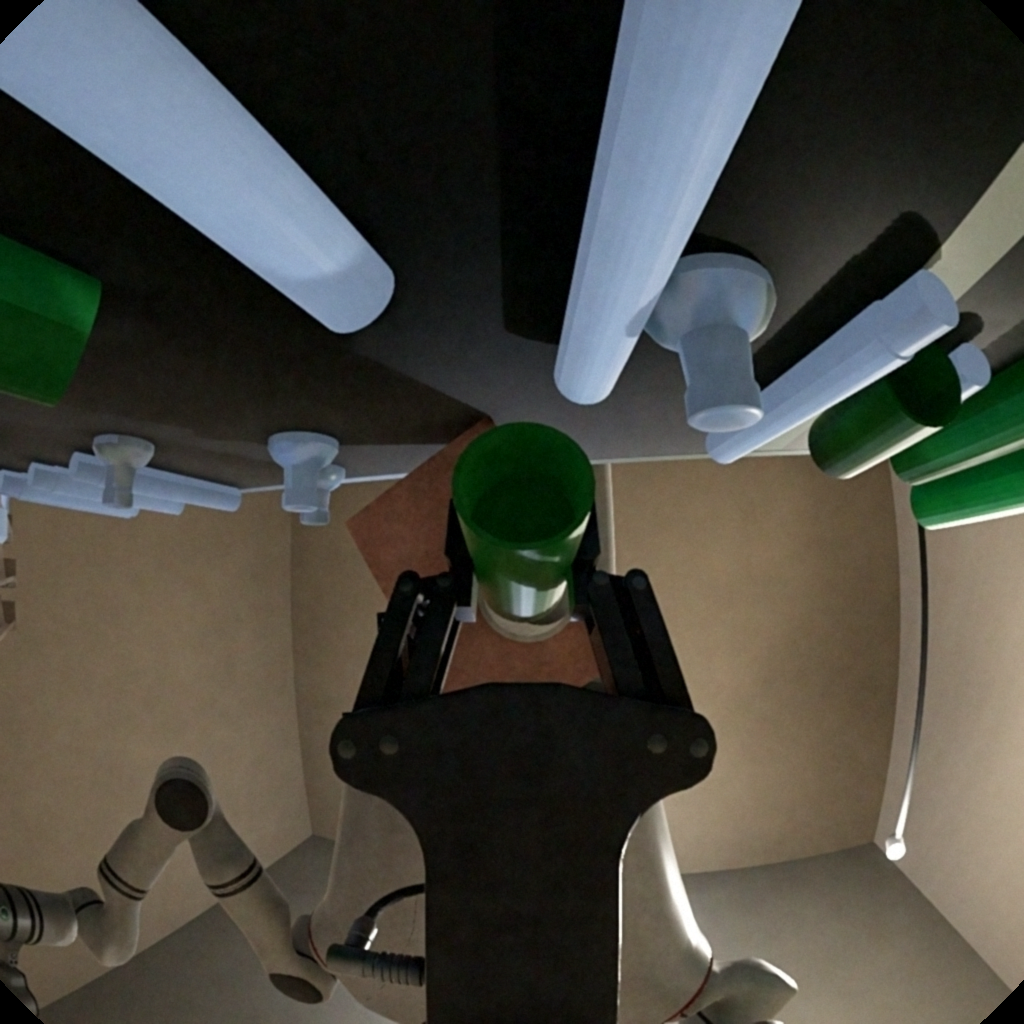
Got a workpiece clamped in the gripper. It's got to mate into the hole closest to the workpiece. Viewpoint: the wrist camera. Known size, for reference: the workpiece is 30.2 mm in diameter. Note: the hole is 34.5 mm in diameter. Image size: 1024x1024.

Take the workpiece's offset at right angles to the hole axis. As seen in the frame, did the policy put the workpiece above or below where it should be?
Above

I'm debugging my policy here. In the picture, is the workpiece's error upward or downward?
Upward

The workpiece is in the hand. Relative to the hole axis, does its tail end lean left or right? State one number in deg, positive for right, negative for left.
10

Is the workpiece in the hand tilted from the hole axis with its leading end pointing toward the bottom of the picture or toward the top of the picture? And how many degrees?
down, 16 degrees

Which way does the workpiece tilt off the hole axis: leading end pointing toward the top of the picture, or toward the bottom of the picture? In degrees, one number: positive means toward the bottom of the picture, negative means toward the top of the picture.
16

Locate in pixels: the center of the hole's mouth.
(527, 590)

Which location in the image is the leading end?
(522, 581)

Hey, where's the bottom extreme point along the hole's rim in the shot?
(527, 635)

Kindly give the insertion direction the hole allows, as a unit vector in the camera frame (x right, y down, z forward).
[0.19, 0.13, 0.97]

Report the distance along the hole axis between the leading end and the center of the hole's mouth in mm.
Can't tell exactly when looking along the axis: probably 5 to 24 mm. A side view would settle it.

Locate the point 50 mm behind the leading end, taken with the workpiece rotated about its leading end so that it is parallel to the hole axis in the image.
(489, 584)

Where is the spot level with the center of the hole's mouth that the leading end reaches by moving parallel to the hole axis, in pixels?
(526, 581)

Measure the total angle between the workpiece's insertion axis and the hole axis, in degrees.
19 degrees

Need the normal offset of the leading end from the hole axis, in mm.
3.5 mm
